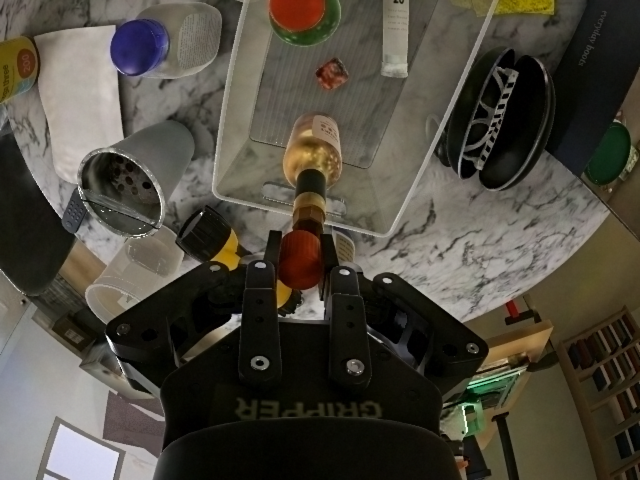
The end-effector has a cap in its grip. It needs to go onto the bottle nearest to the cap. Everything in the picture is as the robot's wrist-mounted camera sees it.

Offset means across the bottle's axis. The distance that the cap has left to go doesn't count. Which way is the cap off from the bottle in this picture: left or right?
left
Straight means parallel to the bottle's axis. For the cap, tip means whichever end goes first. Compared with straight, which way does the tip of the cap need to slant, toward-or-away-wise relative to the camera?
Toward the camera
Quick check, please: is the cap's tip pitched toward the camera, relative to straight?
No
